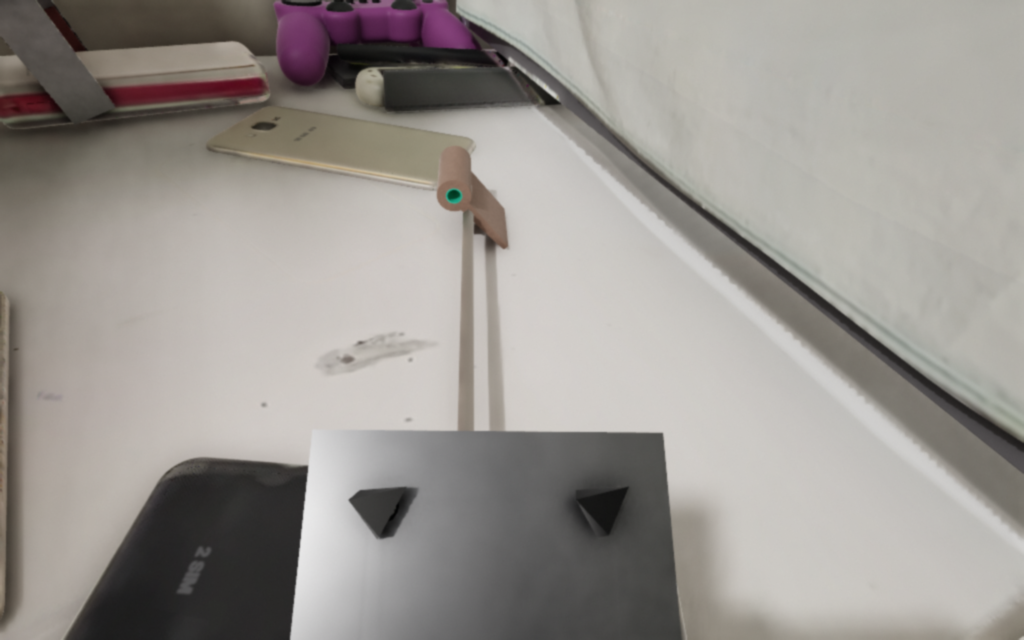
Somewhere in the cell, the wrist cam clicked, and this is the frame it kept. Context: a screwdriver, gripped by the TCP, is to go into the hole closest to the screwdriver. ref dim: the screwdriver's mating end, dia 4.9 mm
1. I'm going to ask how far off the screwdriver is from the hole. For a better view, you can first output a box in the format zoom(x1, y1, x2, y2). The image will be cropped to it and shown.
zoom(430, 170, 530, 270)
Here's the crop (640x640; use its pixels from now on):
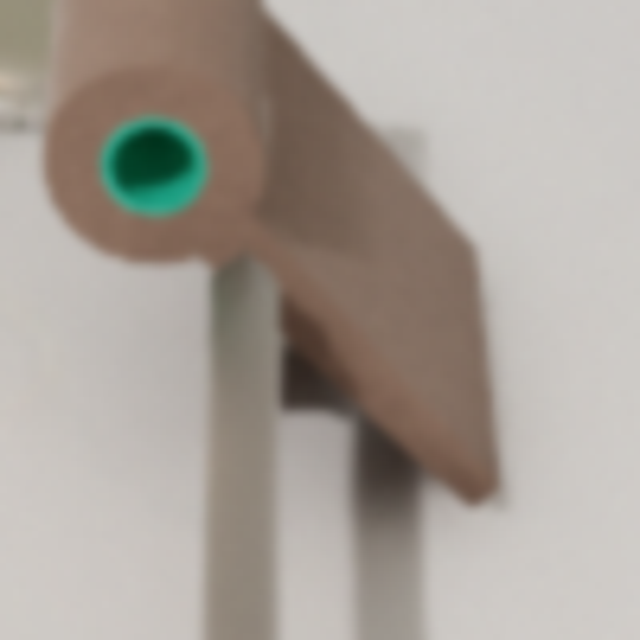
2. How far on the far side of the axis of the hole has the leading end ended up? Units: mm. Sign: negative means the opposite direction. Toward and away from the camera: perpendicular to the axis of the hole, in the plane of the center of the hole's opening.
6
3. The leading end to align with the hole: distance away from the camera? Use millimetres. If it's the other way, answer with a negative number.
-6
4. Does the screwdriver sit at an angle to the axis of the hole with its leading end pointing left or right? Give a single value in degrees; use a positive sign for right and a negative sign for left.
0
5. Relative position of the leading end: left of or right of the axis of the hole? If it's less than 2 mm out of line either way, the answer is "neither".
Right
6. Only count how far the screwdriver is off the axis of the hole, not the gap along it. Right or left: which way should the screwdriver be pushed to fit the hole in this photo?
It should be pushed to the left.
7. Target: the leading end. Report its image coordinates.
(244, 253)
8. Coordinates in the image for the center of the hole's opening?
(154, 166)
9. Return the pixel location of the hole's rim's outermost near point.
(154, 126)
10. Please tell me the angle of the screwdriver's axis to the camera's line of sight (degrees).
28
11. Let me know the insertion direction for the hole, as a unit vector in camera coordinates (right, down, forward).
[-0.06, -0.63, 0.77]
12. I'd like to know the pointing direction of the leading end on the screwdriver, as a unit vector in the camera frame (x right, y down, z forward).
[-0.05, -0.63, 0.77]
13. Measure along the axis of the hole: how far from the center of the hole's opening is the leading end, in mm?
1 mm
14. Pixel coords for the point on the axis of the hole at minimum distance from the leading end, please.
(153, 176)
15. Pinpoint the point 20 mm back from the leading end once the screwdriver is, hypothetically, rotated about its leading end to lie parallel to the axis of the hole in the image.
(245, 394)
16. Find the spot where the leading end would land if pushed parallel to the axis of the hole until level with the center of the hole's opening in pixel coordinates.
(244, 243)
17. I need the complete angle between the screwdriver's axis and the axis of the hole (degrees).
0
